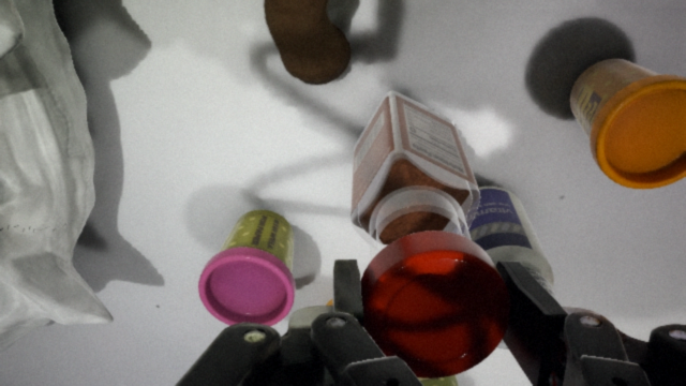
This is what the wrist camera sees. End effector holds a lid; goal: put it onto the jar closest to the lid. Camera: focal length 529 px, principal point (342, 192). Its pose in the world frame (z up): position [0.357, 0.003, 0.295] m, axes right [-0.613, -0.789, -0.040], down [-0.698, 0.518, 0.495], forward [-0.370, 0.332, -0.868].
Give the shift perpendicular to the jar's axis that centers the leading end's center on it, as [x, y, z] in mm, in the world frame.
[-6.1, 3.6, 0.0]
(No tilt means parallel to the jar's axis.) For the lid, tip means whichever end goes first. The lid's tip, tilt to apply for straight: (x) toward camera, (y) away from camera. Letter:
x
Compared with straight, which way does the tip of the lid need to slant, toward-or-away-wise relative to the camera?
Toward the camera
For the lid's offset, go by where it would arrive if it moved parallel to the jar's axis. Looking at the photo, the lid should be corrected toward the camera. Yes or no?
No
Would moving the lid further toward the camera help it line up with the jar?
No
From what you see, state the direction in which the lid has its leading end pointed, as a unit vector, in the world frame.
[-0.07, 0.15, -0.99]
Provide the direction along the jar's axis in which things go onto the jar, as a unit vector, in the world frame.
[0.00, 0.00, -1.00]
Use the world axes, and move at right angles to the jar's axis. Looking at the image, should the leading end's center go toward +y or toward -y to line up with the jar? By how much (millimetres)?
+y, 4 mm
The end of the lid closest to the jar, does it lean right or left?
It leans left.
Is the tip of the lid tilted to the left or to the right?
The tip is tilted to the left.
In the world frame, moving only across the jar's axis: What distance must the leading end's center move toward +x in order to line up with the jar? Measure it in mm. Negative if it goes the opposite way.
-6
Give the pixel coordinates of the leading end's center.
(428, 293)
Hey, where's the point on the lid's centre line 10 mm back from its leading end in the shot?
(434, 312)
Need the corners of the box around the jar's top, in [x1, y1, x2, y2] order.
[369, 205, 471, 288]
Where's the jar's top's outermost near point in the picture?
(413, 205)
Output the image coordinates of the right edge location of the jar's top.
(472, 242)
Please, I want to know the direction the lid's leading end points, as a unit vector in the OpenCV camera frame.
[-0.04, -0.36, 0.93]
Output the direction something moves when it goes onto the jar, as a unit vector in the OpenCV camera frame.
[0.04, -0.49, 0.87]
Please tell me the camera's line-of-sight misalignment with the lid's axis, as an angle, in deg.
34°
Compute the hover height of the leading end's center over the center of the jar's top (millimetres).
34 mm
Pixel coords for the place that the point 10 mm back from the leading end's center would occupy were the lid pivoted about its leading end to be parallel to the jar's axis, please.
(431, 316)
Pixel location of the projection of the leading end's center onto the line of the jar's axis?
(429, 311)
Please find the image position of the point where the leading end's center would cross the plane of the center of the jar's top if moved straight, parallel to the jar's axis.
(419, 233)
